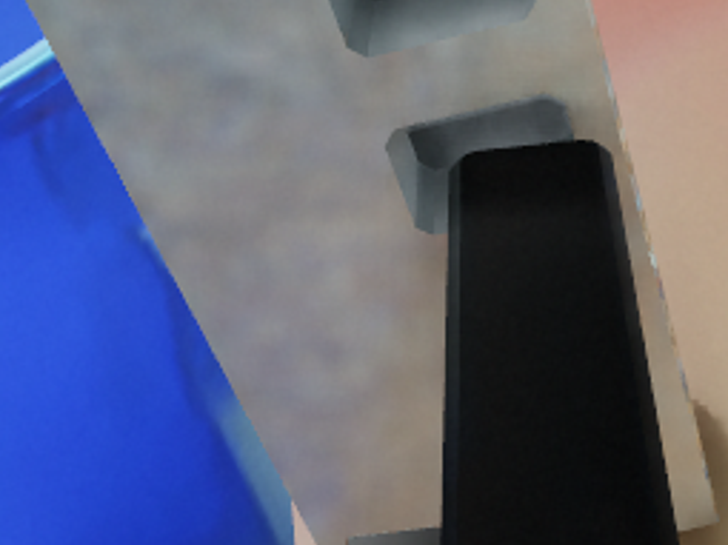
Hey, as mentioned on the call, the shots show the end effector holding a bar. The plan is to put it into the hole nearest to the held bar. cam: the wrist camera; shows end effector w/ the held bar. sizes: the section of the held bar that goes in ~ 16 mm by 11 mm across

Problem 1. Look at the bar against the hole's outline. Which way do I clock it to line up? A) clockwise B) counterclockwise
B
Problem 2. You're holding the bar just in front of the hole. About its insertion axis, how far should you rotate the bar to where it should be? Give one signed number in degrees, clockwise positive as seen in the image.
-9°
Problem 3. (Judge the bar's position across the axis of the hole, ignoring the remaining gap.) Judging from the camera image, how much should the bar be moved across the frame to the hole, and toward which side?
5 mm toward the left
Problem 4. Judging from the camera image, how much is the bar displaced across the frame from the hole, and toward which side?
5 mm toward the right
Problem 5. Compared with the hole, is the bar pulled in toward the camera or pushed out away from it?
Pulled in
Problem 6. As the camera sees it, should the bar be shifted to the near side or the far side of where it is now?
the far side
